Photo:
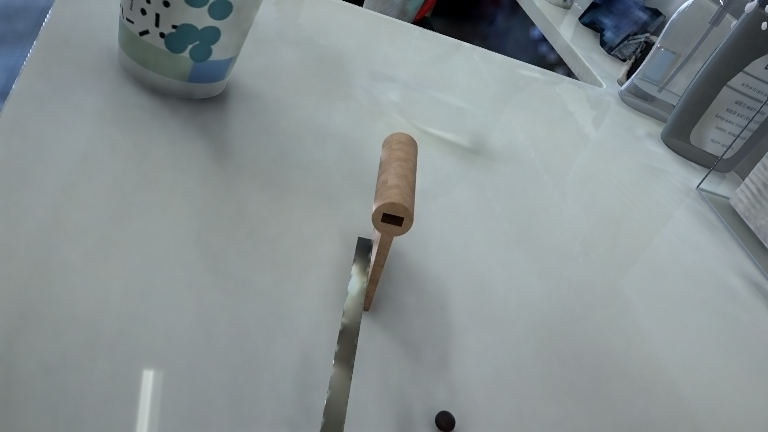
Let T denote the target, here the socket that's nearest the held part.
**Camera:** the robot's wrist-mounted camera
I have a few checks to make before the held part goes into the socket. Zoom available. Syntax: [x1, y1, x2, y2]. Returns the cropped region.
[270, 170, 440, 340]
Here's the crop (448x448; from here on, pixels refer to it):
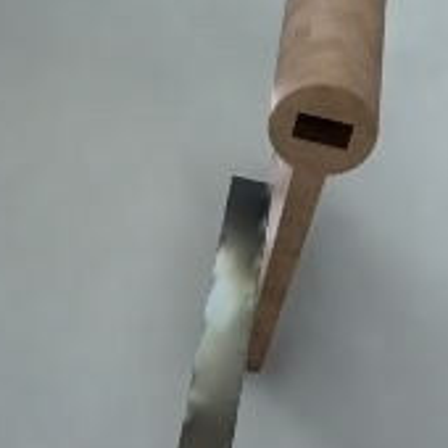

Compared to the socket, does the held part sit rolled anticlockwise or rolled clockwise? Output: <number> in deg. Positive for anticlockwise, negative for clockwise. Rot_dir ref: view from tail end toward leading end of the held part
+1

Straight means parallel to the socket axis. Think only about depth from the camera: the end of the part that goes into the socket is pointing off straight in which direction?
Away from the camera

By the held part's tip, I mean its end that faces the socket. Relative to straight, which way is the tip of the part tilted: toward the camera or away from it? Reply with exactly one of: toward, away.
away

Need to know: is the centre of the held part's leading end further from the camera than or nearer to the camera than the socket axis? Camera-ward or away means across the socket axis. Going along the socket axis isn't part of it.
Nearer

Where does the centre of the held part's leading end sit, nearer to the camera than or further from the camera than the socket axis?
Nearer
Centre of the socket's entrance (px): (322,131)
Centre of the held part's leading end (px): (251,185)
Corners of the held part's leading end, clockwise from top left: (232,175), (274,184), (271,196), (229,186)
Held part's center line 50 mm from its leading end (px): (209,422)
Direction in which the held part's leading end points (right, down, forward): [0.08, -0.52, 0.85]
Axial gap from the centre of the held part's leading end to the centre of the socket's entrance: 23.5 mm
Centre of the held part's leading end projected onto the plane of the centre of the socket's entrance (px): (265,94)
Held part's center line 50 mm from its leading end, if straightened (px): (213,434)
